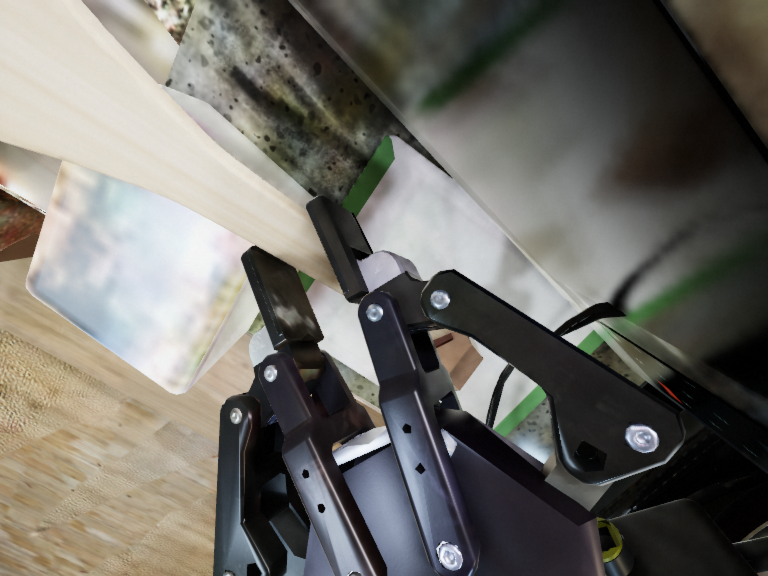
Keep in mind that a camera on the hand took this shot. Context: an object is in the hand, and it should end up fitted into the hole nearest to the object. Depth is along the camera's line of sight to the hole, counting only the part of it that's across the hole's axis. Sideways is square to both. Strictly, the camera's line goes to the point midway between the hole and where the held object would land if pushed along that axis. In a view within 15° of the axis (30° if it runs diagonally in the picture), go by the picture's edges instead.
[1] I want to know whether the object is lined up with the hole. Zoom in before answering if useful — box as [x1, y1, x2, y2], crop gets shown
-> [400, 260, 530, 390]
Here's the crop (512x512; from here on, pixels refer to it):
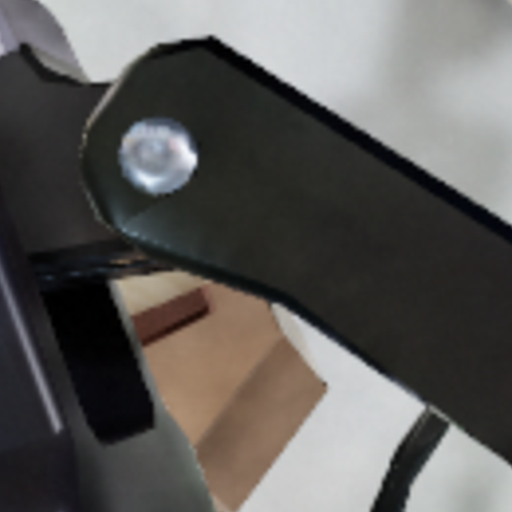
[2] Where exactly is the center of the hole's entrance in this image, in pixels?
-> (132, 329)
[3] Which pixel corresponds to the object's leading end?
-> (176, 281)
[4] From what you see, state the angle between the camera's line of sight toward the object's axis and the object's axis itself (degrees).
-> 25
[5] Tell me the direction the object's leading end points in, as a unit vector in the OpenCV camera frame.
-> [0.51, 0.34, 0.79]
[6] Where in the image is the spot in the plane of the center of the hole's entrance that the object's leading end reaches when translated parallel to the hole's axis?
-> (210, 320)
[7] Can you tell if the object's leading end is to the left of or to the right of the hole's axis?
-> Right
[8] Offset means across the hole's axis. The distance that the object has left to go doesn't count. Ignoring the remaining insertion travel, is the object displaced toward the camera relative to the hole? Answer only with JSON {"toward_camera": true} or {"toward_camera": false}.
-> {"toward_camera": true}
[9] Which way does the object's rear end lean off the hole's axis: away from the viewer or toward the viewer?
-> Toward
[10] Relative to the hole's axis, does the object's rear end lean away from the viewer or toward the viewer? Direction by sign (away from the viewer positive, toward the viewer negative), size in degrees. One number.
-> -12
